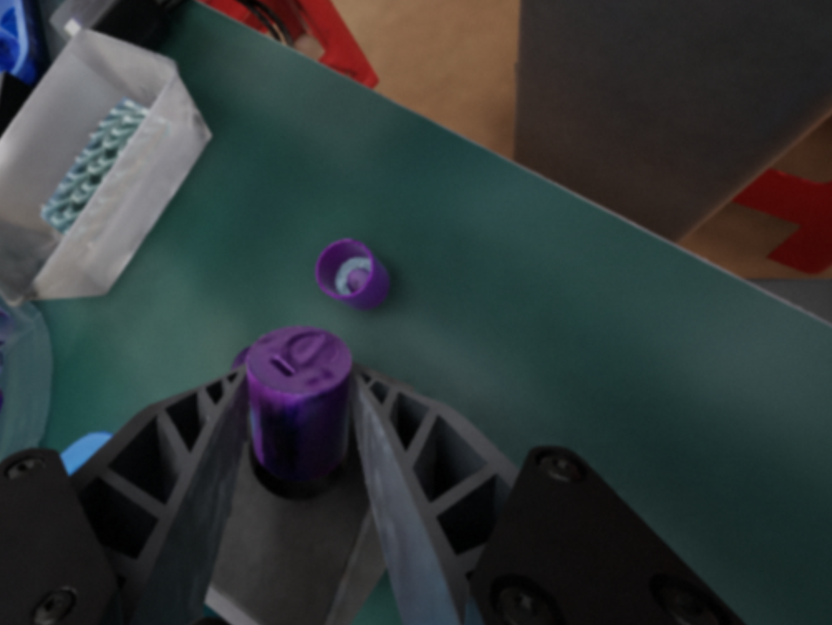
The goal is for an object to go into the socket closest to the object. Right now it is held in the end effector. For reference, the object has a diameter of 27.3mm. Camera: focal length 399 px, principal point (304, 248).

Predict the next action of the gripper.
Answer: Swing the object's rear end 11° closer to the camera, pivoting on its leading end. Move the object 0.7 mm left. Then guide it straight in.

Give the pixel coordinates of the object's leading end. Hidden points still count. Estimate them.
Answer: (300, 438)

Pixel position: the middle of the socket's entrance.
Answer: (298, 446)

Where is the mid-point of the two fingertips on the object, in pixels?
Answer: (300, 387)

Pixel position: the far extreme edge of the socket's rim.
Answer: (297, 403)

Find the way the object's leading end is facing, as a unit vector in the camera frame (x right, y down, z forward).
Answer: [0.01, 0.91, 0.41]

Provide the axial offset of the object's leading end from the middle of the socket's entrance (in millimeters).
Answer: 4.0

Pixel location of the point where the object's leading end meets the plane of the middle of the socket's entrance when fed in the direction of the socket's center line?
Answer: (300, 445)
